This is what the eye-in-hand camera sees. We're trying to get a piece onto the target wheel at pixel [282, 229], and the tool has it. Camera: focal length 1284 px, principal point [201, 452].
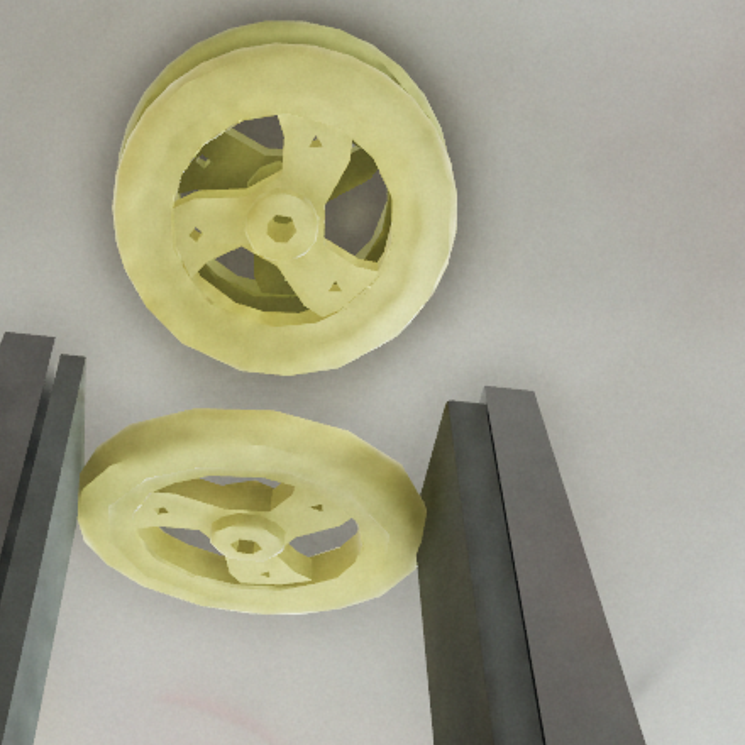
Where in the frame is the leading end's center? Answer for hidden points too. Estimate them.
[251, 496]

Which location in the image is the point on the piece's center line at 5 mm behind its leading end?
[246, 546]

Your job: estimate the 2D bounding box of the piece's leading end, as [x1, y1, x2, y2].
[82, 397, 426, 576]

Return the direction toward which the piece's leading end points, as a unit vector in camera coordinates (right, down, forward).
[0.12, -0.84, 0.53]

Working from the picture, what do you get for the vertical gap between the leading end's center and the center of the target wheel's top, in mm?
12.4 mm

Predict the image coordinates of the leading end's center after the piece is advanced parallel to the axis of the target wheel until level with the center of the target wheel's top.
[260, 427]

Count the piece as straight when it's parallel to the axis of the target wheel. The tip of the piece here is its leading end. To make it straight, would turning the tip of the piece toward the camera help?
No

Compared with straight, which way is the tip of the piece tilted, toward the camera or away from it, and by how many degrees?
Toward the camera, 27°

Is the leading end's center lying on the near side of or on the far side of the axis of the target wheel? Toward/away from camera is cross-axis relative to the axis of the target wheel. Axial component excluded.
Far side

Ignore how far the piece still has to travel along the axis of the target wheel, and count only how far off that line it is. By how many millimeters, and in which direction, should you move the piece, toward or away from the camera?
20.1 mm toward the camera
